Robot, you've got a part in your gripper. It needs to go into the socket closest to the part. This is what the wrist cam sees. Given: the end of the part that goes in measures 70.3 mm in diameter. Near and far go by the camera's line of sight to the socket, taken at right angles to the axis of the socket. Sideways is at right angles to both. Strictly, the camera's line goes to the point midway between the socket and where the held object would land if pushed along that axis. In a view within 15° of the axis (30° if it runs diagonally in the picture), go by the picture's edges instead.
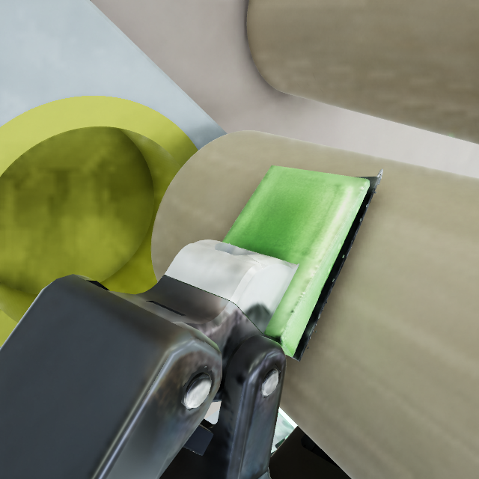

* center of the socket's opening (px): [102, 238]
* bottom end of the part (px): [229, 223]
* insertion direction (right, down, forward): [-0.60, -0.34, 0.72]
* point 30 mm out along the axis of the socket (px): [143, 276]
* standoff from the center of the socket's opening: 13 mm
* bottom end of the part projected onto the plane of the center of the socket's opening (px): [208, 212]
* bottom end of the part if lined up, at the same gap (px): [118, 253]
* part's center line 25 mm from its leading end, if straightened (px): [276, 249]
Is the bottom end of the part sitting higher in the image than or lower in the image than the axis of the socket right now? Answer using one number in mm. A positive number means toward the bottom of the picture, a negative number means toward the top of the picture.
-28
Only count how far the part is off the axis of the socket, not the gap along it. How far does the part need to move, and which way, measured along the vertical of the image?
28 mm toward the bottom
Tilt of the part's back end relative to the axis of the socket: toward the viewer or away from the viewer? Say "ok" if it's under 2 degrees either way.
away
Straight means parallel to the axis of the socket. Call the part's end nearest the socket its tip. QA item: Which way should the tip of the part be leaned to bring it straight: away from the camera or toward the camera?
The tip should be leaned 6° away from the camera.
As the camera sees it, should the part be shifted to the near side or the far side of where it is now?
the near side
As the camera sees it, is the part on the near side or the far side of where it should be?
the far side
